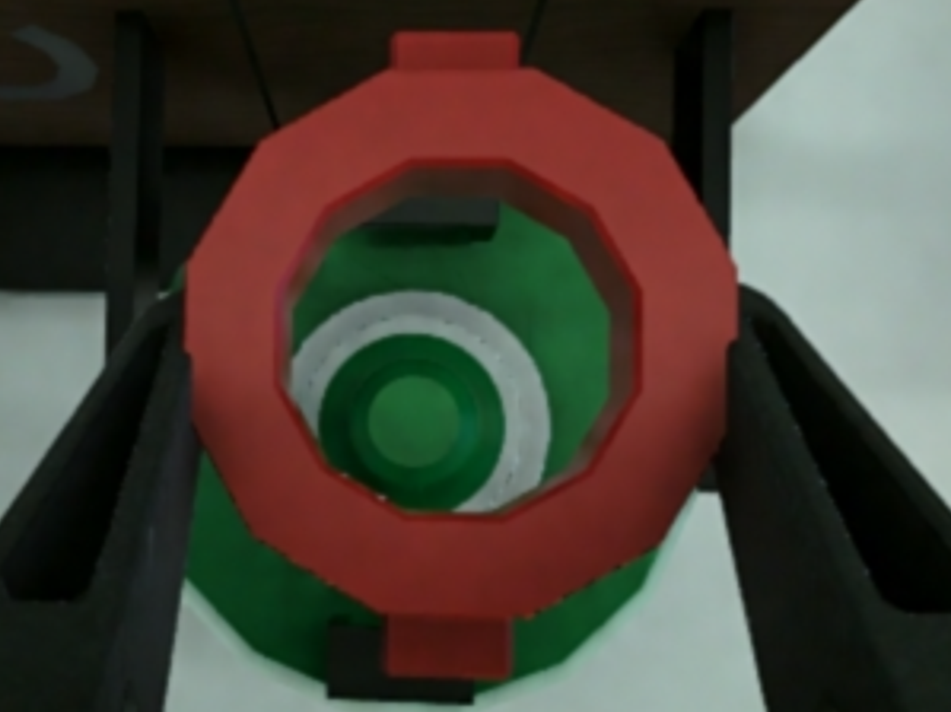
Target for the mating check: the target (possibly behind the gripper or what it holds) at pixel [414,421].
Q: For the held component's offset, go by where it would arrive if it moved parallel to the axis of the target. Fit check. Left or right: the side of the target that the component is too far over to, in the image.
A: Right
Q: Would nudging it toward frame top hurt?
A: Yes
